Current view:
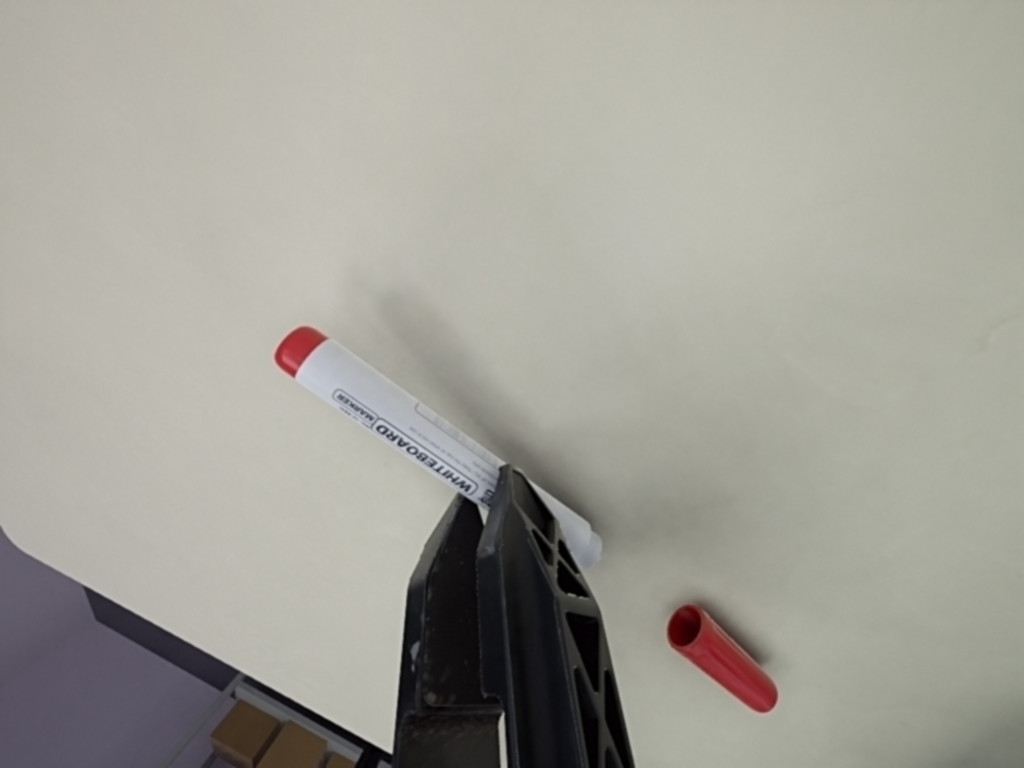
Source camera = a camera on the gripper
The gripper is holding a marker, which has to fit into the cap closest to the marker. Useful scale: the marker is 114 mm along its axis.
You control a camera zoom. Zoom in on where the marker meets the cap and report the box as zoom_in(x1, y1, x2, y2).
zoom_in(550, 490, 760, 700)
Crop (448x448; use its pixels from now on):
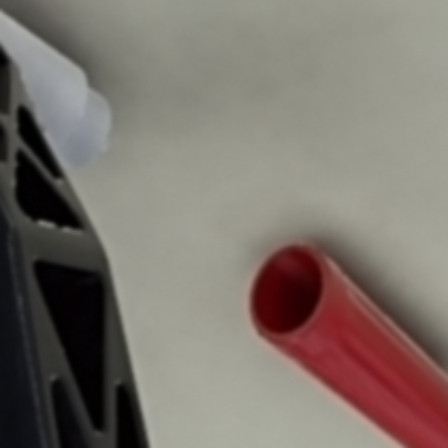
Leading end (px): (105,146)
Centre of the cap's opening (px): (287,290)
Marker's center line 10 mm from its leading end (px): (56,112)
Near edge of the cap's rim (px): (314,313)
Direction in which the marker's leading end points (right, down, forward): [0.77, 0.60, 0.20]
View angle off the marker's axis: 55°
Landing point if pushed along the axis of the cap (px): (270,291)

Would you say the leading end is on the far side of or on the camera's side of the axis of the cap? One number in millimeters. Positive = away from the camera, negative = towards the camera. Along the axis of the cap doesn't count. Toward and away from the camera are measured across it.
2.9

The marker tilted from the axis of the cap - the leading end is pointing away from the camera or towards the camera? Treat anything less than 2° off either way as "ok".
Away

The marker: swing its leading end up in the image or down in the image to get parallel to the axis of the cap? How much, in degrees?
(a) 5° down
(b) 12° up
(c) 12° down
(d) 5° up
a

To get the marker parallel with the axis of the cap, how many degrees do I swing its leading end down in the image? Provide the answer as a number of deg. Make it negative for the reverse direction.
5
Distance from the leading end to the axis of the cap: 3.3 mm
